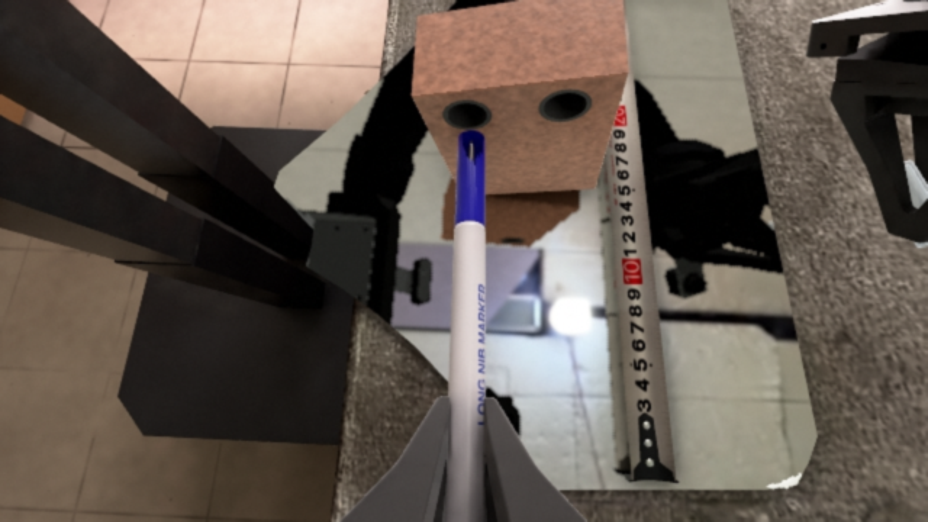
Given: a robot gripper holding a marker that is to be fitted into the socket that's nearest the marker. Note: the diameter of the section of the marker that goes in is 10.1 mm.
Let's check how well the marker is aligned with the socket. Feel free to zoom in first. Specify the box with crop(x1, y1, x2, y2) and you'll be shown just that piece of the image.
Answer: crop(390, 70, 600, 280)
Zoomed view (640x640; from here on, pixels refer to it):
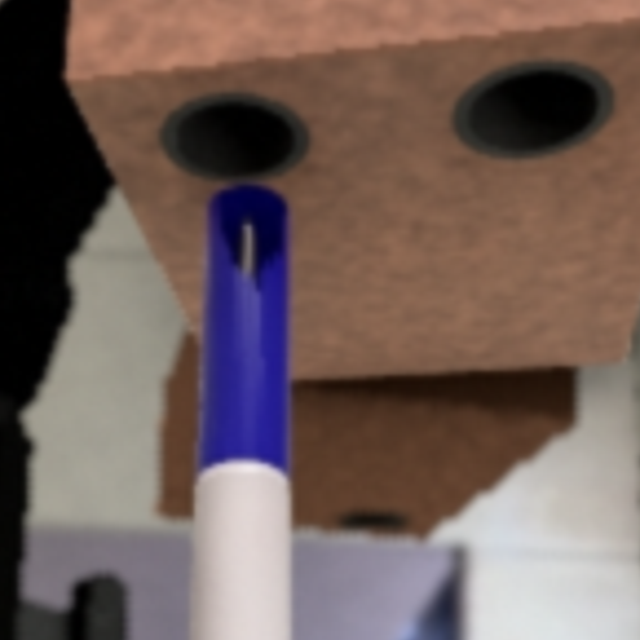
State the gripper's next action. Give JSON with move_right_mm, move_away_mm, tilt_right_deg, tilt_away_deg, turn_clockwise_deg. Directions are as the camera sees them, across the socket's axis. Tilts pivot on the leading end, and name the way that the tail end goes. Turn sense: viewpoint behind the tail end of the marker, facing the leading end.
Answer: {"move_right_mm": -1.9, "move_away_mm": 2.1, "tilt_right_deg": -1, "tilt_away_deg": 11, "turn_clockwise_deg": 0}
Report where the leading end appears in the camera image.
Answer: (247, 211)
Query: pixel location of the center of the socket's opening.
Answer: (234, 141)
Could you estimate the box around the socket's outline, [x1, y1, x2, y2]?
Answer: [174, 102, 295, 176]
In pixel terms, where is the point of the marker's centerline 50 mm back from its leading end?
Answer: (241, 579)
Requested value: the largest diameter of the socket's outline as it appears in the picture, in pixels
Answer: 122 px
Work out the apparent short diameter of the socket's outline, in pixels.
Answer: 73 px
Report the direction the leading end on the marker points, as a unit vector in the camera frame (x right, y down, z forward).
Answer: [0.02, -0.91, 0.42]
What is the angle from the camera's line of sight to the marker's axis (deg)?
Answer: 48°
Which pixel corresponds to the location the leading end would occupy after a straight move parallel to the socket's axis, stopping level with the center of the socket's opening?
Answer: (250, 131)
